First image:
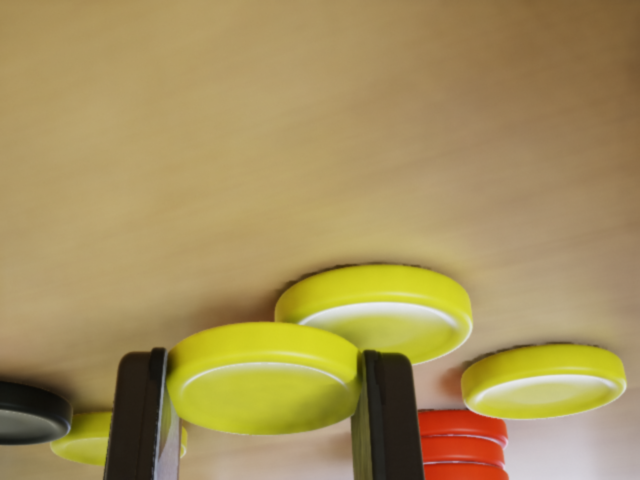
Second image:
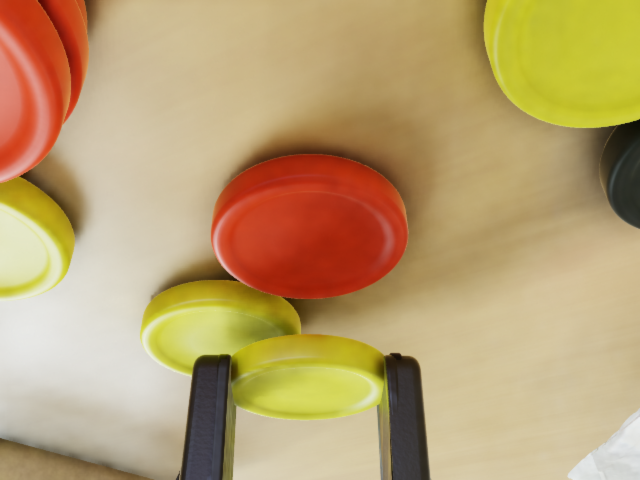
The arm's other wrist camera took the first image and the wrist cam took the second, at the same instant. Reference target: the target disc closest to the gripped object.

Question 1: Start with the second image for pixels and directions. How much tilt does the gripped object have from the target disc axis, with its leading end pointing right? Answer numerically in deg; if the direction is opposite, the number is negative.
0
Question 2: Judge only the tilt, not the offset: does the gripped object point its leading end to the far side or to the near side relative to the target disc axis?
Near side
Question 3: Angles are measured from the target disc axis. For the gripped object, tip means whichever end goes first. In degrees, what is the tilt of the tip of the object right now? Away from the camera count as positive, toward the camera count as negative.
-5°
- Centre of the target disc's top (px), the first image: (373, 338)
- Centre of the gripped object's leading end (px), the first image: (265, 366)
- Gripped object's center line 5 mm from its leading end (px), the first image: (265, 396)
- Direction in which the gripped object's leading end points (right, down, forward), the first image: [-0.02, -0.83, 0.56]
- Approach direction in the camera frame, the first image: [-0.02, -0.87, 0.49]
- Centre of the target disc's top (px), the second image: (221, 346)
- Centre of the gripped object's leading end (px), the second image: (307, 367)
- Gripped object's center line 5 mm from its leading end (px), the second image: (308, 391)
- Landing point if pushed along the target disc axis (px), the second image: (307, 345)
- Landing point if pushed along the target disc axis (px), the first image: (266, 339)
